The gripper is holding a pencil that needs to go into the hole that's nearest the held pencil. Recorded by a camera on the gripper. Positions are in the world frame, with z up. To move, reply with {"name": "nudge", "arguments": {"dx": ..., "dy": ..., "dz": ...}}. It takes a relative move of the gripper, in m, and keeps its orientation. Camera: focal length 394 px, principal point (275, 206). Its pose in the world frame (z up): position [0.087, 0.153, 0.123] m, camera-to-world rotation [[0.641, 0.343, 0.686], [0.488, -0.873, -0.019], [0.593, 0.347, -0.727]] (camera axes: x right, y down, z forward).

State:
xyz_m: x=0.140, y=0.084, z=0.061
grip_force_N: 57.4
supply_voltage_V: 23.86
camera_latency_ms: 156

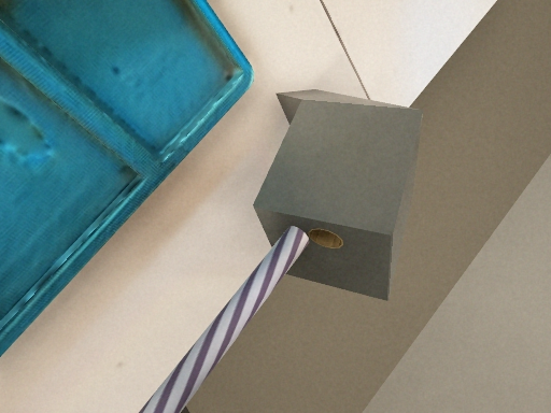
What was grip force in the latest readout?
57.4 N
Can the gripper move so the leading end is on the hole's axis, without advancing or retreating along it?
{"name": "nudge", "arguments": {"dx": 0.007, "dy": 0.000, "dz": 0.005}}
